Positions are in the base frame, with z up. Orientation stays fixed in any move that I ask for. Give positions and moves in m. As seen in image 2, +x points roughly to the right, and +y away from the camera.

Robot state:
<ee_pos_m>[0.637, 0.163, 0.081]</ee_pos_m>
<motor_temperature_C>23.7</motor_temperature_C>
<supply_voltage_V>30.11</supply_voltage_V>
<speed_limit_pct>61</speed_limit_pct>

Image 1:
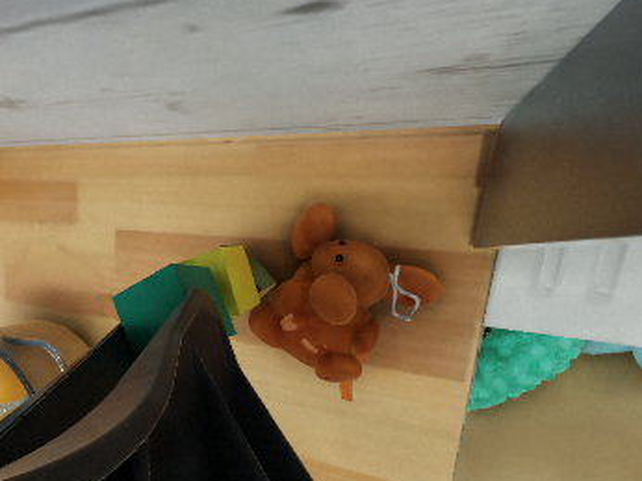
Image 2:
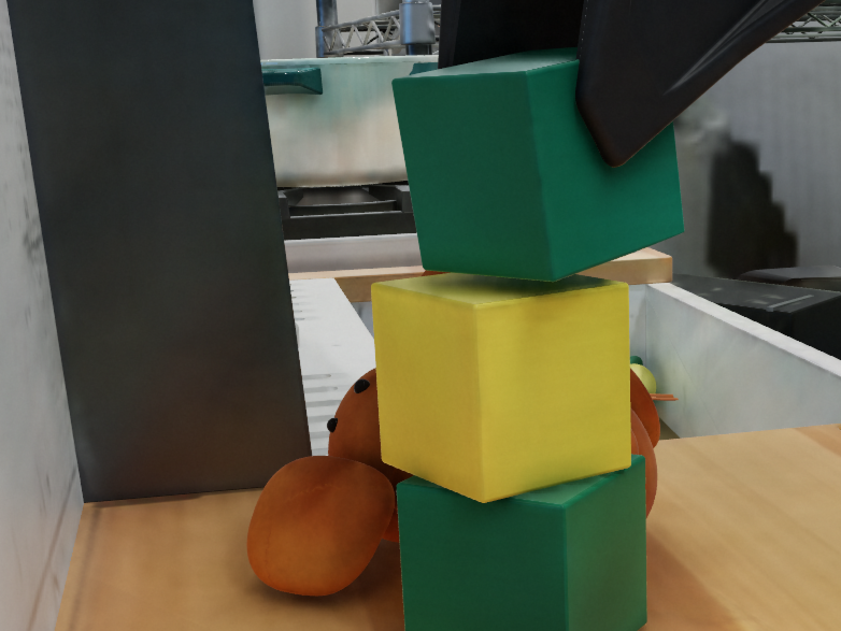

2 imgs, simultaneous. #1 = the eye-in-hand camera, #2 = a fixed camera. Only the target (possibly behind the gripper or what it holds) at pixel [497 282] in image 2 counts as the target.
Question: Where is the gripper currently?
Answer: [0.637, 0.163, 0.081]
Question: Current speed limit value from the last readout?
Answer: 61%
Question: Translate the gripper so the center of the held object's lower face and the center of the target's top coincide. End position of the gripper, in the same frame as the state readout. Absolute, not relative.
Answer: [0.628, 0.160, 0.077]
